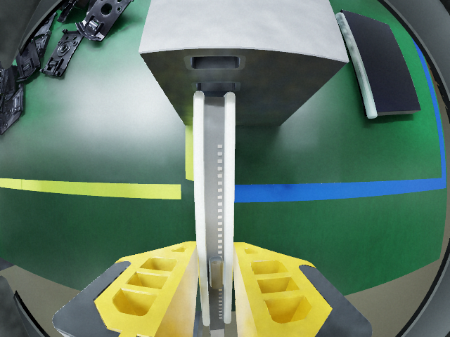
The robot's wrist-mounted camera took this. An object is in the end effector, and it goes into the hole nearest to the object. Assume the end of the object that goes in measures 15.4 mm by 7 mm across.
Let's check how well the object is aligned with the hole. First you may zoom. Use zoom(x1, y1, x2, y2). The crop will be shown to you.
zoom(90, 40, 270, 220)
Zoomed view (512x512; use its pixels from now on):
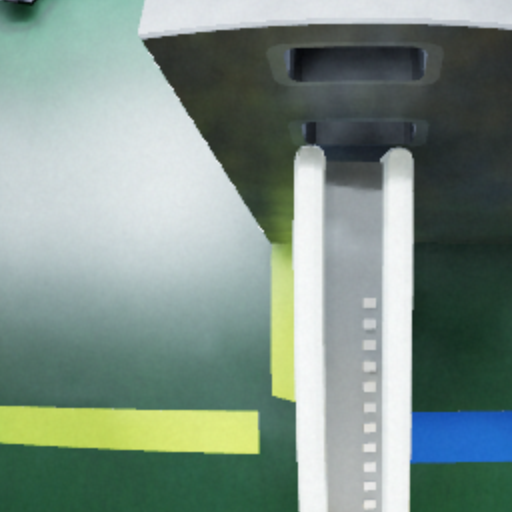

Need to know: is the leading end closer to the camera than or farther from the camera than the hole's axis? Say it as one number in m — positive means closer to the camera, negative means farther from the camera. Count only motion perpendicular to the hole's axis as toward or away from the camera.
0.0049

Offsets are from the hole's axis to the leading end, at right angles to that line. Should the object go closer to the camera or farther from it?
Farther

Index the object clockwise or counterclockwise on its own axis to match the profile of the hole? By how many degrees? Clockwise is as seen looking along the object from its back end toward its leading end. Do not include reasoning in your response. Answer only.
Counterclockwise, 9 degrees

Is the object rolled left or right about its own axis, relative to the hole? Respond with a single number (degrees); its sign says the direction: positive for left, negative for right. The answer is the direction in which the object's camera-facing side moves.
-9

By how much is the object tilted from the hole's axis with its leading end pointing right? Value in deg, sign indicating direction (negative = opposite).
0

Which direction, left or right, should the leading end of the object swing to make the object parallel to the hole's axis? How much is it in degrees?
0 degrees

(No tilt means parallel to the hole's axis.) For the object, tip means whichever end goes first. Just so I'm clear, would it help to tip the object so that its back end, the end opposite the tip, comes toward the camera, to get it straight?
Yes

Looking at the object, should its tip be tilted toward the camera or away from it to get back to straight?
away
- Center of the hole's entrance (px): (358, 133)
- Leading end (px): (352, 149)
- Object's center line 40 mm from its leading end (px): (352, 442)
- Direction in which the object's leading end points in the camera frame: [0.00, -0.99, -0.17]
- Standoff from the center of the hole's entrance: 0.0048 m
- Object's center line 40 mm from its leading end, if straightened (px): (351, 455)
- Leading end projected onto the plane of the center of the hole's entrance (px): (353, 117)
